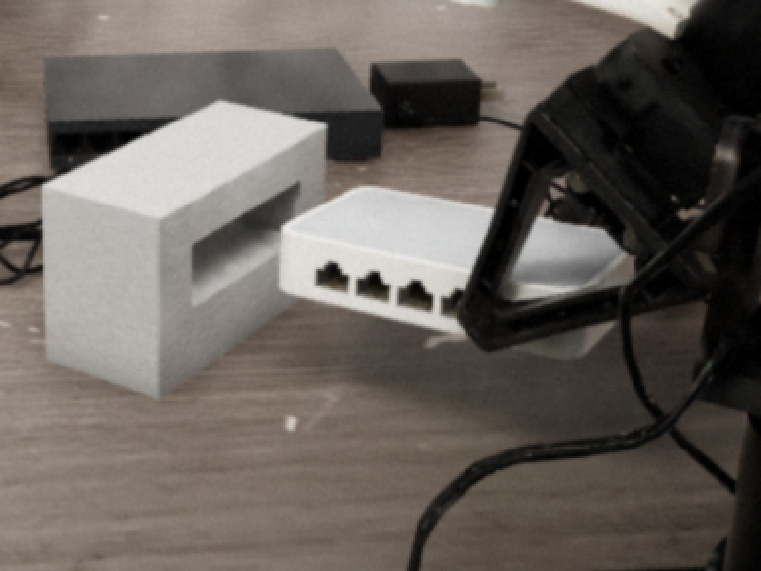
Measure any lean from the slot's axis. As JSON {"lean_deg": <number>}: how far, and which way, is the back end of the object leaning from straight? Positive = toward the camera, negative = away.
{"lean_deg": -2.0}
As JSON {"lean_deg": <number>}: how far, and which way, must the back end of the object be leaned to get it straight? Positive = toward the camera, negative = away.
{"lean_deg": 2.0}
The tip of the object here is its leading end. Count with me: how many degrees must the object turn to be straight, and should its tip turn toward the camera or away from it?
2.0 degrees, away from the camera.
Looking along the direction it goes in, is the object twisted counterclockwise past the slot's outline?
No.
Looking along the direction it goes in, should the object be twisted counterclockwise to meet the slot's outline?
Yes.
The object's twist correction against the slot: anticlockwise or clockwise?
The twist correction is anticlockwise.
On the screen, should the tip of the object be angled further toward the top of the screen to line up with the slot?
Yes
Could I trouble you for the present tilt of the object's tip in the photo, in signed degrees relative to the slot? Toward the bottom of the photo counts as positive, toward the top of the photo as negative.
+3.1°
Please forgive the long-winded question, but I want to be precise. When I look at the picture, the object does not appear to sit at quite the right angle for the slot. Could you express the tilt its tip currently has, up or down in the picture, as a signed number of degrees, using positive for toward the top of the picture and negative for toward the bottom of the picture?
-3.1°
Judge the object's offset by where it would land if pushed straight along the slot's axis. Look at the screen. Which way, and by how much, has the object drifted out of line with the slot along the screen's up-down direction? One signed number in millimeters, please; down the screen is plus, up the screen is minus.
-9.0 mm
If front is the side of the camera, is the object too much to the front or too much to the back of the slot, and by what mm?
Too much to the back, 2.6 mm.
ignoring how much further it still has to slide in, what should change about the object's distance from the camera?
make it closer
